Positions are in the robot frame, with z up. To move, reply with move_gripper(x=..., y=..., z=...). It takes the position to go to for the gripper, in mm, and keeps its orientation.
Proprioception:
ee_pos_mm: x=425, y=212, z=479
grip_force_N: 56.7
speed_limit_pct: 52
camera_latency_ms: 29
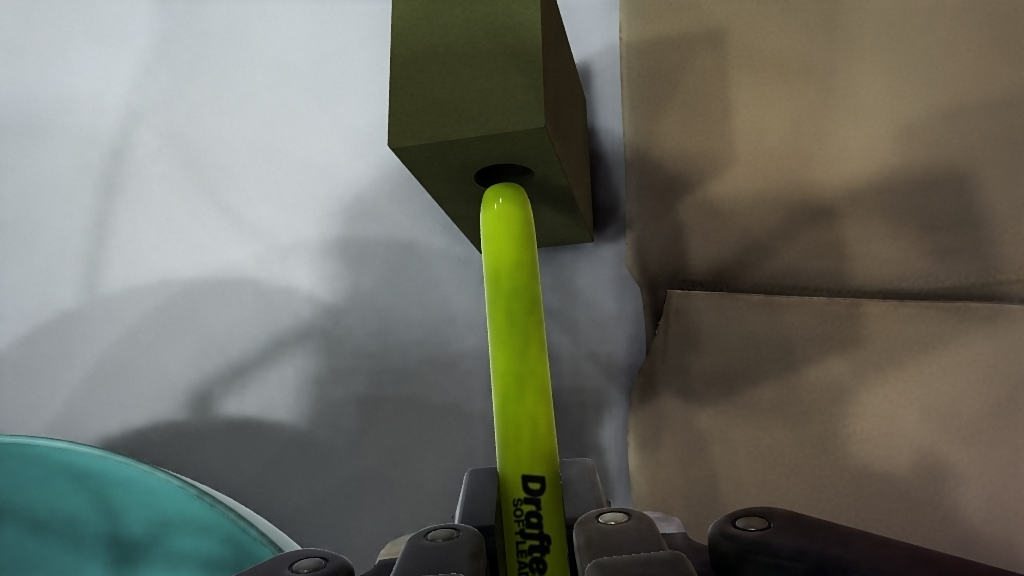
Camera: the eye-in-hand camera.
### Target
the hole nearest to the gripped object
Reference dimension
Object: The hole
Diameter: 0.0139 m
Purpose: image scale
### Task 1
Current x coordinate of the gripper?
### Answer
425 mm
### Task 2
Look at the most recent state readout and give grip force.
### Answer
56.7 N
